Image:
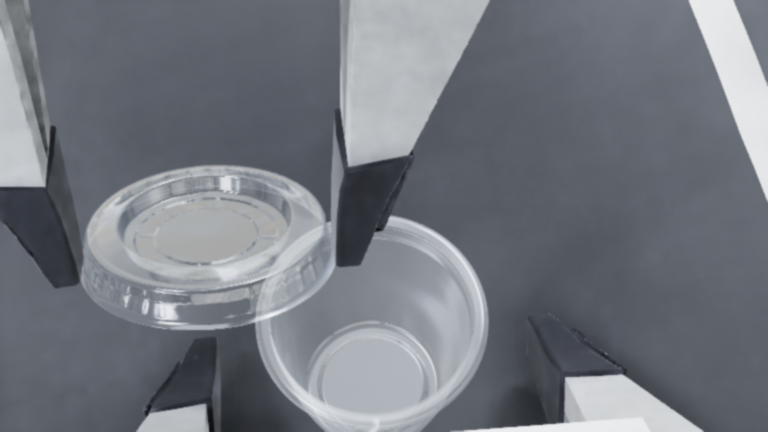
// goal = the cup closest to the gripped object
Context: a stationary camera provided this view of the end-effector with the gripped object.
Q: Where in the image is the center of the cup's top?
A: (371, 318)
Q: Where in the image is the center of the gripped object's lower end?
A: (208, 257)
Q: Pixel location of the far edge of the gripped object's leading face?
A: (205, 189)
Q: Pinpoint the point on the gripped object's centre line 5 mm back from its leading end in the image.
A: (206, 234)
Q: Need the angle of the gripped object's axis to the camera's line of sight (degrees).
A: 57
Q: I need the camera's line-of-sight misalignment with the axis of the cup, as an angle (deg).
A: 23
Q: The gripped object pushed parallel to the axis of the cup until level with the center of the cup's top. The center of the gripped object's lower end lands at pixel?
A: (214, 297)
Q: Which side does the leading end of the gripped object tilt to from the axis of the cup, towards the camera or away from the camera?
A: towards
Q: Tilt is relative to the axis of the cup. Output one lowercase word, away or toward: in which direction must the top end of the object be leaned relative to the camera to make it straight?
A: toward
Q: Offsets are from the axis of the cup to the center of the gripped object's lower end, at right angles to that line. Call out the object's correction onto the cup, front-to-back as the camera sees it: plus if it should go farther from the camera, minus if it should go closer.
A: -6.8 mm
